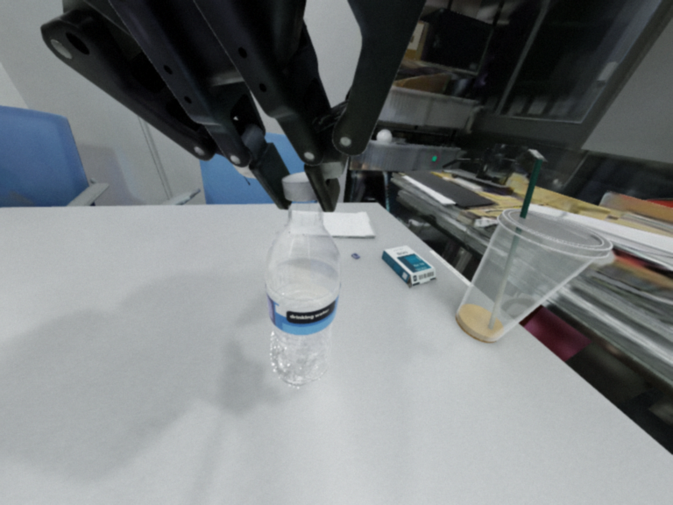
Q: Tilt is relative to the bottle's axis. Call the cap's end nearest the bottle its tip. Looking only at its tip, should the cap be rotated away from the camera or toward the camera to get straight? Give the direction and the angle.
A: Away from the camera, 3°
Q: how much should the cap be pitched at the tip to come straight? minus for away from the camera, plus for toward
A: -3°
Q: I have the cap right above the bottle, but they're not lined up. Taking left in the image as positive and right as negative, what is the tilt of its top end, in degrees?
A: 10°
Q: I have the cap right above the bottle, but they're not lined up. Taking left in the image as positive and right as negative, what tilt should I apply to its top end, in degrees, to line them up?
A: -10°
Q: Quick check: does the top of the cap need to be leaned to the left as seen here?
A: No.
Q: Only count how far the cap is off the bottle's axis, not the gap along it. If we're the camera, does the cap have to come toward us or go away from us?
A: toward us
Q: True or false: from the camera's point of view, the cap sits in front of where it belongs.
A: False
